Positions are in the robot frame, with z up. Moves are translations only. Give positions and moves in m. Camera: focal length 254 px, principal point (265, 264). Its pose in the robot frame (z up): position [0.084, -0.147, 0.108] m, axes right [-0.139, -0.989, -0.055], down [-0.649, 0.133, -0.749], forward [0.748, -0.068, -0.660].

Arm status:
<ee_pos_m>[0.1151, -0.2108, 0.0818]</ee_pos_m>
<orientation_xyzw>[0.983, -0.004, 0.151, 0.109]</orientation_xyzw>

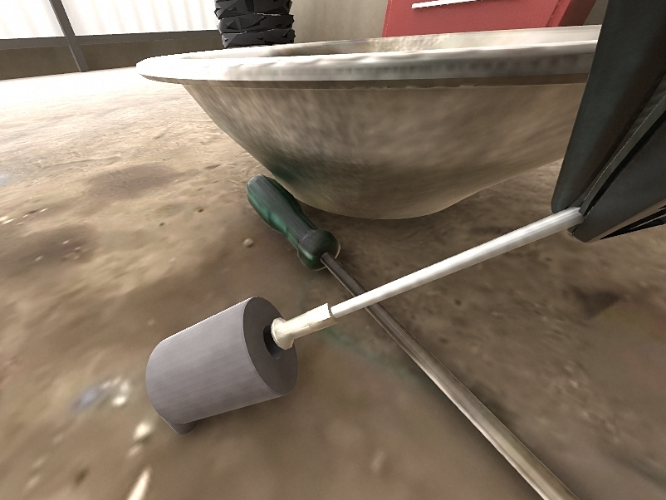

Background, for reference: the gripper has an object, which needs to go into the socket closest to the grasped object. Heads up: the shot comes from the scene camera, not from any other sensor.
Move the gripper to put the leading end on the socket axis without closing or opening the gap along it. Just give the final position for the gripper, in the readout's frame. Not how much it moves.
[0.1162, -0.2130, 0.0785]
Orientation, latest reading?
[0.983, -0.004, 0.151, 0.109]
